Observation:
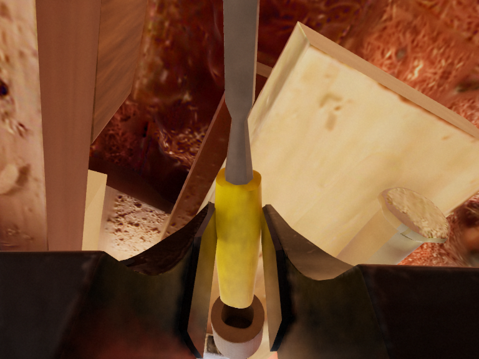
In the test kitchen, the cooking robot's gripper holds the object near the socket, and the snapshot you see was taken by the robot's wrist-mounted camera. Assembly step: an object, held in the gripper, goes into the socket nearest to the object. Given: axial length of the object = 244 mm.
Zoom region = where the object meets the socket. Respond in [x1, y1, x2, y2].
[160, 179, 340, 359]
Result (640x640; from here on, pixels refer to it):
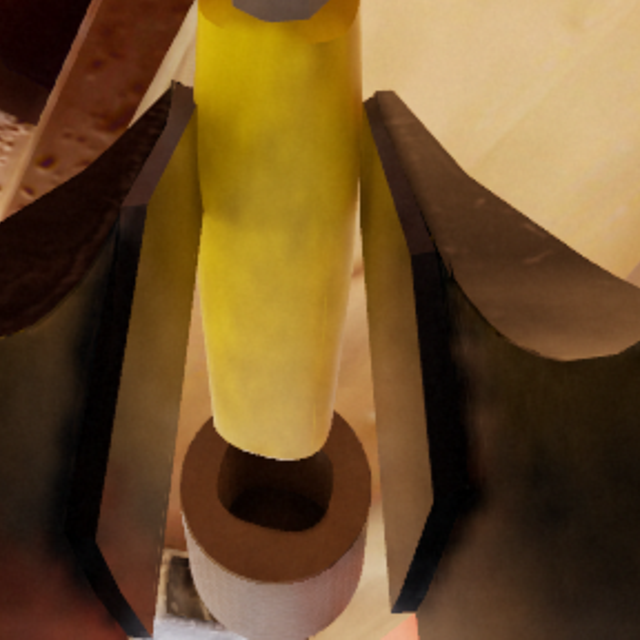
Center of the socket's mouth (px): [275, 479]
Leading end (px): [273, 424]
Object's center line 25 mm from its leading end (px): [274, 358]
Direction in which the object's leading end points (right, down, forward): [-0.01, 0.76, 0.65]
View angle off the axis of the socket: 24°
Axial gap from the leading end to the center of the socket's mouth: 38 mm
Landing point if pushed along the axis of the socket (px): [275, 508]
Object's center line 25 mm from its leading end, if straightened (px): [271, 357]
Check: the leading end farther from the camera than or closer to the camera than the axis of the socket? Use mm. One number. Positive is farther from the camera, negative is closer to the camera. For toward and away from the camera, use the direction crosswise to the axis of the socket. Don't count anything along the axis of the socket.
-6
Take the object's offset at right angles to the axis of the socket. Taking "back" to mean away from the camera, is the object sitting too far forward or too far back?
too far forward
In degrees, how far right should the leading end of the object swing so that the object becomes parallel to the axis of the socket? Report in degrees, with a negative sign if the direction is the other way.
1
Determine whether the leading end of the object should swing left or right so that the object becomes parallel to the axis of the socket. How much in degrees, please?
1° right
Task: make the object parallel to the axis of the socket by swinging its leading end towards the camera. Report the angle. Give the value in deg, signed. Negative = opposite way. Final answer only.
0
